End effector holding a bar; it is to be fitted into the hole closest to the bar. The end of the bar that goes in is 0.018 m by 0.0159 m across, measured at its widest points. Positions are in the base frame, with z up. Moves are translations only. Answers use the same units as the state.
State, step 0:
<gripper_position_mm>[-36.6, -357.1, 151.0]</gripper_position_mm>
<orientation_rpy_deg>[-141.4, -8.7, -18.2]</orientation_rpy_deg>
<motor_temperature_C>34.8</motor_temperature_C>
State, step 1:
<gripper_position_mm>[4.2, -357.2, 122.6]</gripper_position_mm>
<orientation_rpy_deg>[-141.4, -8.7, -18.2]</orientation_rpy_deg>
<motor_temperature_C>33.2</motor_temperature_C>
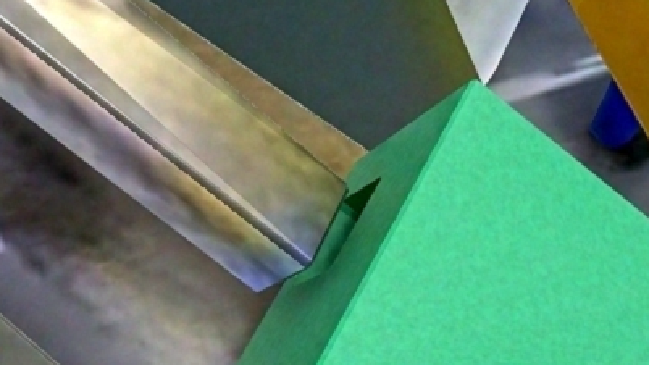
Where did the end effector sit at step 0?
[-36.6, -357.1, 151.0]
